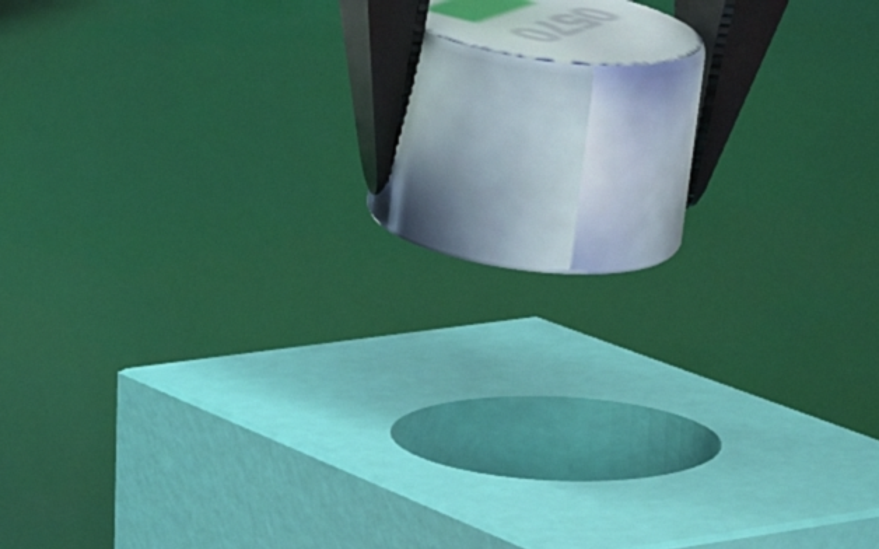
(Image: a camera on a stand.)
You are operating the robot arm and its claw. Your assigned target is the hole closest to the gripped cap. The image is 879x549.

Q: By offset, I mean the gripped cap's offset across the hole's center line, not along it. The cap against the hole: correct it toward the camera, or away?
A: away
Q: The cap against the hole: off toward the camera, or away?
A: toward the camera
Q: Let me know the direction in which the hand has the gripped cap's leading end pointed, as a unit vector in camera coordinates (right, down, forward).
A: [-0.10, 0.93, 0.36]
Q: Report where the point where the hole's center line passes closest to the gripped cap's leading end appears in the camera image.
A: [566, 209]
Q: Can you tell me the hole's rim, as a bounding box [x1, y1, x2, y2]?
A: [391, 395, 721, 481]
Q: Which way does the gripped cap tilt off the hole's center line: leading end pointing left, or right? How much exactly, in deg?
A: left, 5 degrees
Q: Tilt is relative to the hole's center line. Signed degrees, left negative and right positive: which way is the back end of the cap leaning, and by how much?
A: +5°
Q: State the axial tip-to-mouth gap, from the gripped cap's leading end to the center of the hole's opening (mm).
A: 24.3 mm
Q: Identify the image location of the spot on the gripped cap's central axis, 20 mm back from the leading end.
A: [550, 35]
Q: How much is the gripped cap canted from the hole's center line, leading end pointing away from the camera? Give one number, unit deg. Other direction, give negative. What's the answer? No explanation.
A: 4
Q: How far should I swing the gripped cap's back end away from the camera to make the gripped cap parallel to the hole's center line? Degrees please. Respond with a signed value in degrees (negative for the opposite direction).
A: 4
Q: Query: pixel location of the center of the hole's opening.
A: [555, 437]
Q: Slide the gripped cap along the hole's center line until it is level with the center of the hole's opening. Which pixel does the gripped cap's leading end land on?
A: [513, 456]
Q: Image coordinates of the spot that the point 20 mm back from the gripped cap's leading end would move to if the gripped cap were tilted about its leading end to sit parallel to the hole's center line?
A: [531, 31]
